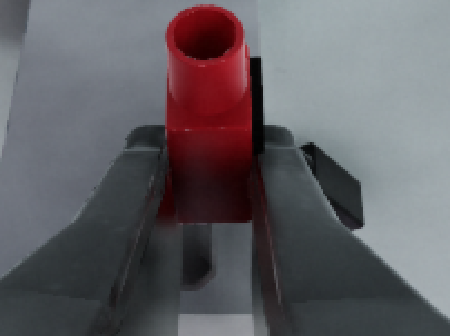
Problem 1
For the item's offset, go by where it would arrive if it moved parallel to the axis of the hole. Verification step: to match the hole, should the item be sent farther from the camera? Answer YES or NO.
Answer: YES
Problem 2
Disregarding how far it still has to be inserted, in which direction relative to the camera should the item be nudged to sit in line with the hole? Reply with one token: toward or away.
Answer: away
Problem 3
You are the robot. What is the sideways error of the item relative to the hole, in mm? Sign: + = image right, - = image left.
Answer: +8.3 mm
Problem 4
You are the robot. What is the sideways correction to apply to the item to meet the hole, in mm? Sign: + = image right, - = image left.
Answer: -8.3 mm
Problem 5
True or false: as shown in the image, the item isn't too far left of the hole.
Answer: True
